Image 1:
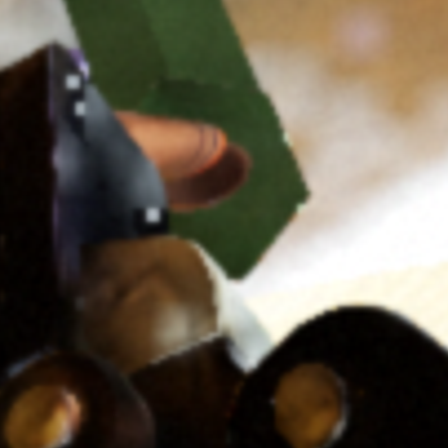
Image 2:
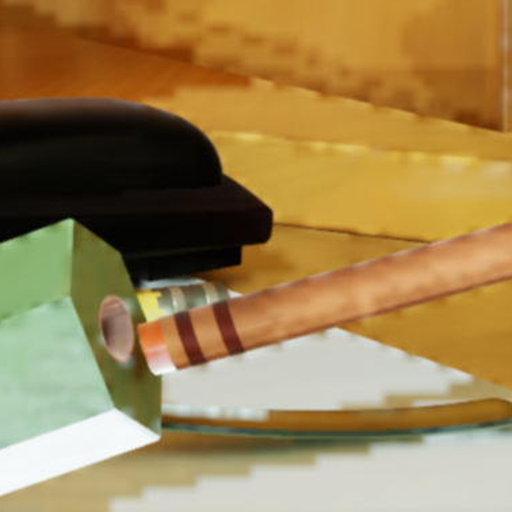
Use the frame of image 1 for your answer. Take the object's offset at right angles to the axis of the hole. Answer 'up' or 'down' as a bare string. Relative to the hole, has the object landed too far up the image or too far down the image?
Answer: up

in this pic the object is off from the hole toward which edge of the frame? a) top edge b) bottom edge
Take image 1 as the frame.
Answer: a

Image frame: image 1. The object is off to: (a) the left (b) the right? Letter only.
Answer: a

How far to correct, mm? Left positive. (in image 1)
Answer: -1.7 mm

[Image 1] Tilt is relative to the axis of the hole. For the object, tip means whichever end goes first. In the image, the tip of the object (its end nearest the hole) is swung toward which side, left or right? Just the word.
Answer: right

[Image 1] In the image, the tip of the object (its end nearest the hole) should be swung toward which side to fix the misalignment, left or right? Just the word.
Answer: left
